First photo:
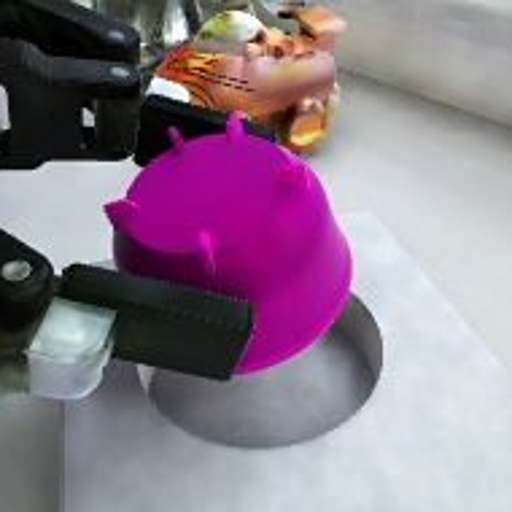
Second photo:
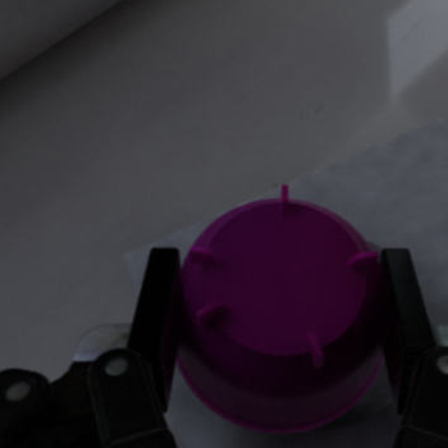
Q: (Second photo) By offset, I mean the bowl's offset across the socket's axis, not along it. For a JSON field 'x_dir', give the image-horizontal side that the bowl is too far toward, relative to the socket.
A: left
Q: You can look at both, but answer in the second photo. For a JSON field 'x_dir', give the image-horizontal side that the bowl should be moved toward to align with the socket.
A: right
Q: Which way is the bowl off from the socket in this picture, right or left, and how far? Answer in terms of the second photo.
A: Left, 10.9 mm
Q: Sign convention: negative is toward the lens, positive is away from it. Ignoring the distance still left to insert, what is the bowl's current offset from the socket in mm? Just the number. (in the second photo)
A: -3.9
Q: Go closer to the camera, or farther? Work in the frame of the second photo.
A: Farther.
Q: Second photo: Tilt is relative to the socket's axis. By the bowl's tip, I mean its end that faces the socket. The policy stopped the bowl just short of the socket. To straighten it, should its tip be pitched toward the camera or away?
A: Its tip should be pitched toward the camera.
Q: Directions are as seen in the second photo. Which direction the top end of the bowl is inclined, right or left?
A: It is inclined to the right.
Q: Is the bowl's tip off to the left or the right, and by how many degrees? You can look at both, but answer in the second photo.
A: The left, 9°
